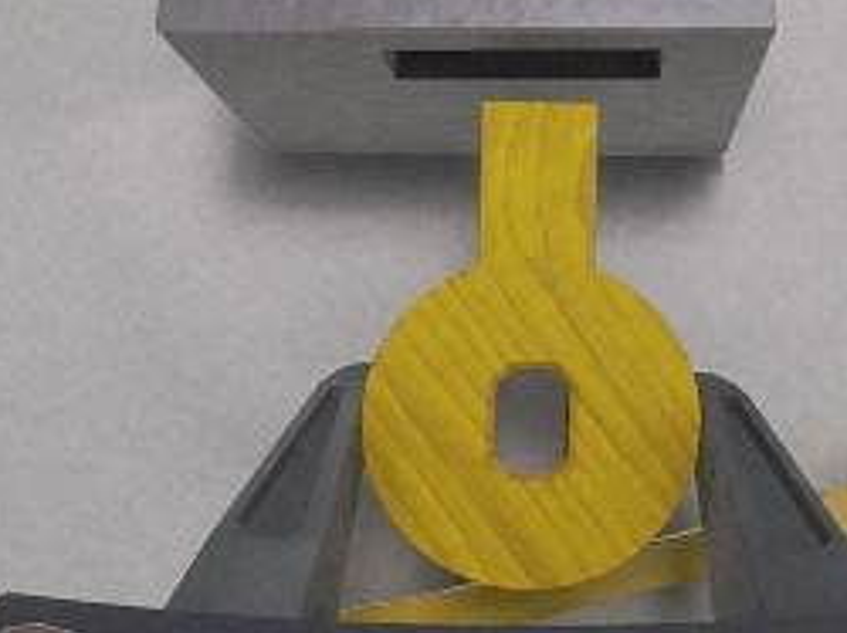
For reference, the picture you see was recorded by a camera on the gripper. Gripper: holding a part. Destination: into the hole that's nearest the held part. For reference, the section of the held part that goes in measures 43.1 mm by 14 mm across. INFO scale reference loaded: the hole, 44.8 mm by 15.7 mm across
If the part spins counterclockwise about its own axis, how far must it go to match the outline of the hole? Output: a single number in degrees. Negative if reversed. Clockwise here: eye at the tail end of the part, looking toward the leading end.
3

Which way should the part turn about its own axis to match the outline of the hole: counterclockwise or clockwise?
Counterclockwise

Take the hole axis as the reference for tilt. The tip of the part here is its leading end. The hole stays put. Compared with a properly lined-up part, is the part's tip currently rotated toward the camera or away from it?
The tip is rotated 7° toward the camera.

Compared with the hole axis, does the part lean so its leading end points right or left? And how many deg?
0 degrees
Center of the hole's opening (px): x=524, y=65
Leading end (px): x=539, y=109
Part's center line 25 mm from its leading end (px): x=535, y=265
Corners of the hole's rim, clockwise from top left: x=380, y=49, x=664, y=48, x=659, y=79, x=394, y=79
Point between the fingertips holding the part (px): x=530, y=402
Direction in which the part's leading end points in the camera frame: [0.04, -0.97, 0.22]
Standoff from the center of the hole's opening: 7.3 mm
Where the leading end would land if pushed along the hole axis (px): x=540, y=66
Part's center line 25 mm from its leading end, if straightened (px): x=537, y=263
